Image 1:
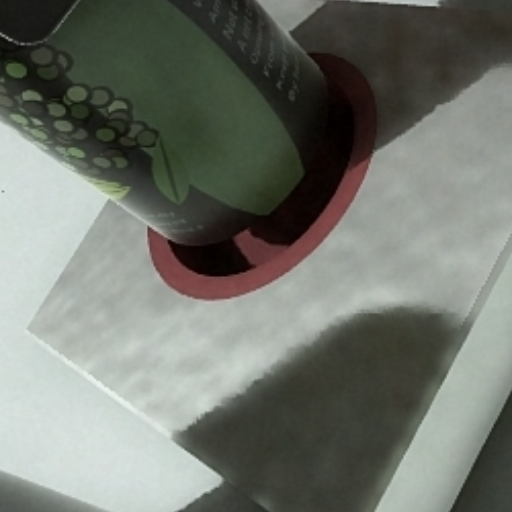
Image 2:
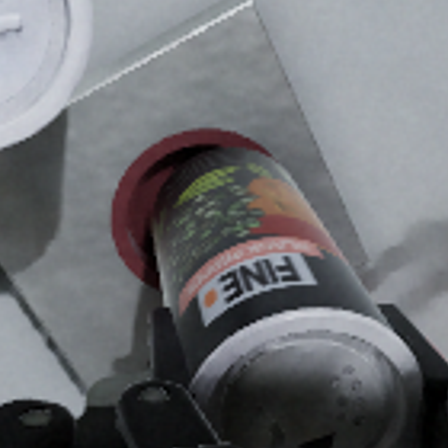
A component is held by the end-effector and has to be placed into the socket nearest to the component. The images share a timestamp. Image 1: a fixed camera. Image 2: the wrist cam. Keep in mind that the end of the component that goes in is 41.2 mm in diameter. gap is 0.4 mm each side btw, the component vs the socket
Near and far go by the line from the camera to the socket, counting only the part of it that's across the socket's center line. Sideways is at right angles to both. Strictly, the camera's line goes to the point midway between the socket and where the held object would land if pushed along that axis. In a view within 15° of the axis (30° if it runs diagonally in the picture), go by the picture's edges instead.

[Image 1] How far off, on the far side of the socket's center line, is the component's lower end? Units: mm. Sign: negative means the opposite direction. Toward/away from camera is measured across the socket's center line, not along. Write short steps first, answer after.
Image 1: leading end at (233, 143), socket at (254, 169)
Image 2: leading end at (226, 219), socket at (201, 217)
Let g be the gap along the axis, d the offset away from image 1's camera, and s the offset downward in image 1
s ≈ -1.1 mm
In image 1 it looks 5.9 mm out along the axis: 0.79 g + 0.61 d = 5.9
In image 2 it looks 6.0 mm across the axis (right is positive): 0.99 d + 0.16 s = 6.0
Solving: g = 2.7 mm, d = 6.2 mm
Answer: 6.2
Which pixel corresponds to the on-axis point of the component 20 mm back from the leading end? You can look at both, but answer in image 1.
(159, 80)
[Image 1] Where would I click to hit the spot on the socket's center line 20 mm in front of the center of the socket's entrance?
(179, 106)
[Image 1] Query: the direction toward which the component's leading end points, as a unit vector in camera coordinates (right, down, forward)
[0.56, 0.47, 0.68]
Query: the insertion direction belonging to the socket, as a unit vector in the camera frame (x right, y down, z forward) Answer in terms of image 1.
[0.58, 0.48, 0.65]
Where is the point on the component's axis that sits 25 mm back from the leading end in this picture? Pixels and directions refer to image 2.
(242, 259)
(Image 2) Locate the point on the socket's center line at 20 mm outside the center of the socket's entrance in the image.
(214, 247)
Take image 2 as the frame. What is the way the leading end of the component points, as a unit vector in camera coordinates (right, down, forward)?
[-0.06, -0.43, 0.90]
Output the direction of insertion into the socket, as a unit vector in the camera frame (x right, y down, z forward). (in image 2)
[-0.08, -0.42, 0.90]
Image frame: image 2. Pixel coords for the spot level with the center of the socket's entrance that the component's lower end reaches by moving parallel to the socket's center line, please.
(224, 215)
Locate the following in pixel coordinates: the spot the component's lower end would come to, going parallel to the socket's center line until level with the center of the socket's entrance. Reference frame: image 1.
(242, 151)
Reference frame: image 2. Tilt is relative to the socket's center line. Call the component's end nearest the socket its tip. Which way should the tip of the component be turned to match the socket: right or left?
Left
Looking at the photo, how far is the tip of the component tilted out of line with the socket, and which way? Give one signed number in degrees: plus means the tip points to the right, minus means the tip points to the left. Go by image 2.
2°
